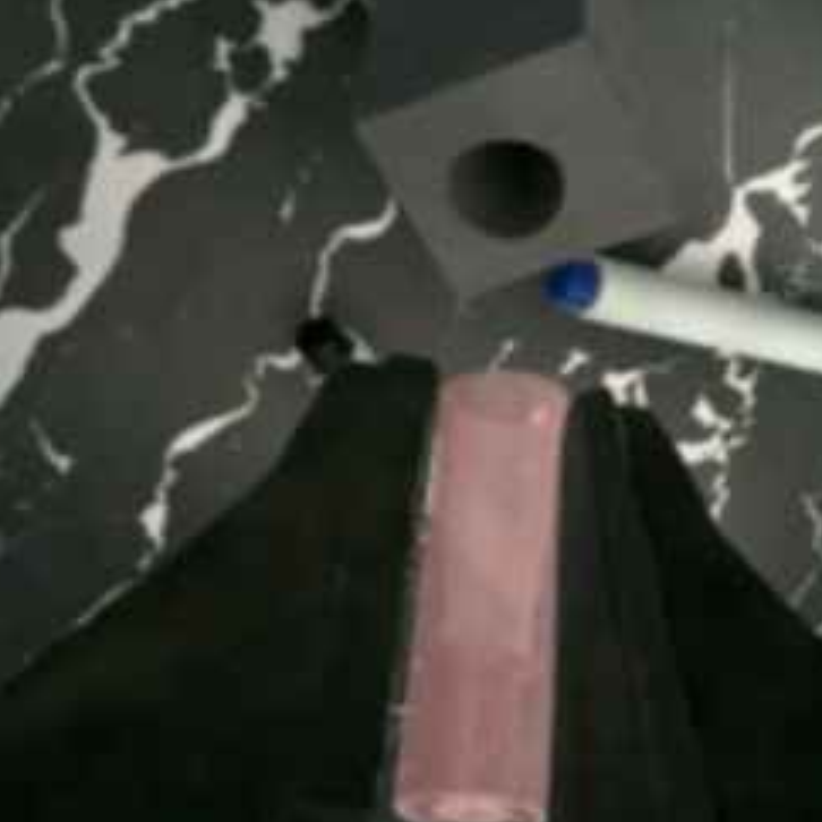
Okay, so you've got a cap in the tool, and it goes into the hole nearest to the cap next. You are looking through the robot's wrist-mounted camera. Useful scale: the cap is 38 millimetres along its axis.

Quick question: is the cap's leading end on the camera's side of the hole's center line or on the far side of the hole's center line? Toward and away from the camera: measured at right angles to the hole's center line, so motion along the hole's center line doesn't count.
Camera's side

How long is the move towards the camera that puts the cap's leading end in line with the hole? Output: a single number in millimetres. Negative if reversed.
-5.3

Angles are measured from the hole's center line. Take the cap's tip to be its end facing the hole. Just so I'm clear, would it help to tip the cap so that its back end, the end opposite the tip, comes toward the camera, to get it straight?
Yes

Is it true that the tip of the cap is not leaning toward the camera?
No
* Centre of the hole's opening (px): (505, 189)
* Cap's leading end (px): (507, 398)
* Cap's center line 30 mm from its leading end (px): (479, 716)
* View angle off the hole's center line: 35.1 degrees

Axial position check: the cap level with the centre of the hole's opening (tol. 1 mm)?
No
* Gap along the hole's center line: 41.2 mm
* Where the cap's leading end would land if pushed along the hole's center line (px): (522, 150)
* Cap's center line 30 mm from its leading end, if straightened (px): (492, 647)
